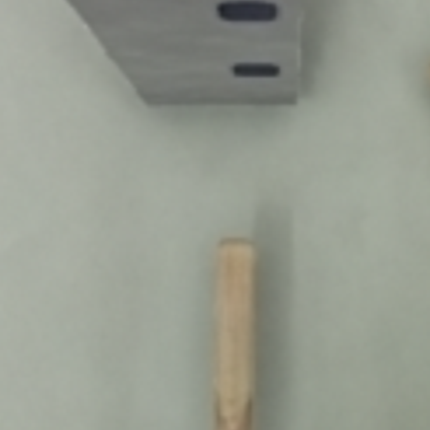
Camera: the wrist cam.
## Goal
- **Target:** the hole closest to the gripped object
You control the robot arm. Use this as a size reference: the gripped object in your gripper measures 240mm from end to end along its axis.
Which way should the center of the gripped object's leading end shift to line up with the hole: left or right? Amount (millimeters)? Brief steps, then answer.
Leading end at (236, 240), hole at (256, 70)
Gap along the axis ≈ 34.3 mm
Pushed straight in, it lands at (240, 67)
Its miss has a component of 15.7 px left
Scale that way ≈ 5.19 px/mm
Offset = 15.7 / 5.19 = 3.0 mm
Answer: Right, 3.0 mm
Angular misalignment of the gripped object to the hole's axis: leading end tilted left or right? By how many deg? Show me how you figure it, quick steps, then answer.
Leading end at (236, 240)
20 mm back along its center line: (234, 344)
If it were straight, that would be at (234, 344)
The difference has a component of 0.6 px right
At about 5.24 px/mm, that's 0.6 / 5.24 = 0.1 mm
Its rear end leans asin(0.1 / 20) = 0° that way
Answer: 0°
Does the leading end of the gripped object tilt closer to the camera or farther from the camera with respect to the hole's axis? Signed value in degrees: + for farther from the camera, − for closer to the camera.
1
